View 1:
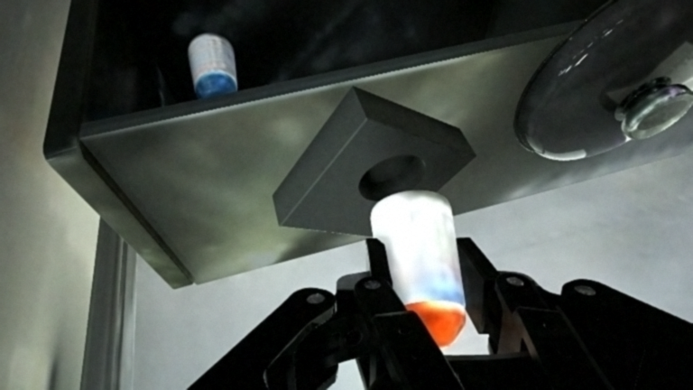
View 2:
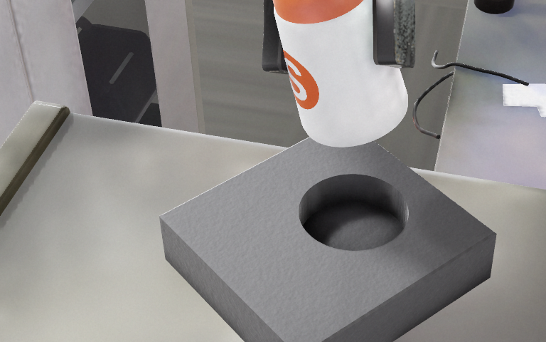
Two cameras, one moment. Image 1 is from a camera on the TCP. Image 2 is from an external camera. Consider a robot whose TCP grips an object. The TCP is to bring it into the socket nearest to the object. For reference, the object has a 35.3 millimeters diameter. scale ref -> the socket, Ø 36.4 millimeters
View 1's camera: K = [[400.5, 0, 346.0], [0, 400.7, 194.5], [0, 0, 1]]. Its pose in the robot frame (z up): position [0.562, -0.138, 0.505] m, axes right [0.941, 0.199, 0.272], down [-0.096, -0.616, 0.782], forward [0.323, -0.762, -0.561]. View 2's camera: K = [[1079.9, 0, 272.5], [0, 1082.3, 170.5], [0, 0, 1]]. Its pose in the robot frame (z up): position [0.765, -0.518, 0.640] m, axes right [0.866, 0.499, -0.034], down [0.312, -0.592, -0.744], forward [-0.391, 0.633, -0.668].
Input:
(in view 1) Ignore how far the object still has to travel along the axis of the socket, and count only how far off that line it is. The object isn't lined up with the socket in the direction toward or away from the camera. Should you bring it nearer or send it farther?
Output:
Farther

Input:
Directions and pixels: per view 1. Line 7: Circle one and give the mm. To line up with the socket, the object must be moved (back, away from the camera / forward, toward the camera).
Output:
Back, away from the camera, 15.1 mm

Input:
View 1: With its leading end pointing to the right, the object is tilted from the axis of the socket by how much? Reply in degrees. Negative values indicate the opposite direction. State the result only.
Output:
13

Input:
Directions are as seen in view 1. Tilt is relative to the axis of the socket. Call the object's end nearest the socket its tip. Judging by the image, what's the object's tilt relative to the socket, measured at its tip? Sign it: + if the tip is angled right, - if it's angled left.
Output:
13°

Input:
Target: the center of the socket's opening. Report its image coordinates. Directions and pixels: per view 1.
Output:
(392, 179)

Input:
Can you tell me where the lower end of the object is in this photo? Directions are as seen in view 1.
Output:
(409, 211)

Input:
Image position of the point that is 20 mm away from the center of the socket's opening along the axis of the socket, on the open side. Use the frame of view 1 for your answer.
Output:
(406, 210)

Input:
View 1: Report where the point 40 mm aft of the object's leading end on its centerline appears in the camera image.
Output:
(423, 299)

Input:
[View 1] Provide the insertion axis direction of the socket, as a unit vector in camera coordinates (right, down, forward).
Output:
[-0.27, -0.78, 0.56]

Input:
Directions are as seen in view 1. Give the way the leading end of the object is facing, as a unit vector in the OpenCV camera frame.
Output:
[-0.04, -0.84, 0.55]

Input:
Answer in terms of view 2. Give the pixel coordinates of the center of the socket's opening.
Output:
(353, 210)

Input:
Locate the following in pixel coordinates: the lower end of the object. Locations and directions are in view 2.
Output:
(355, 112)

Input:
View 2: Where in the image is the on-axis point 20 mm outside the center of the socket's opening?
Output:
(354, 165)

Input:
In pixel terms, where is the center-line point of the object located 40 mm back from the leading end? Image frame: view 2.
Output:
(326, 10)

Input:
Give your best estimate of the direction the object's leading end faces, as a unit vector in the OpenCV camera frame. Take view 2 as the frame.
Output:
[0.27, 0.74, 0.62]

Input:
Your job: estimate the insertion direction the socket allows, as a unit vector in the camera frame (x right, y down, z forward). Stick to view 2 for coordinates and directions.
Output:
[0.03, 0.74, 0.67]

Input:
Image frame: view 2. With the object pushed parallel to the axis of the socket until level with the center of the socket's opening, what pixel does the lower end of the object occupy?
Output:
(354, 179)

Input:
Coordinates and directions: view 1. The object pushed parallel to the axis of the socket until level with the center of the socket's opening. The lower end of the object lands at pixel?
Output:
(388, 162)
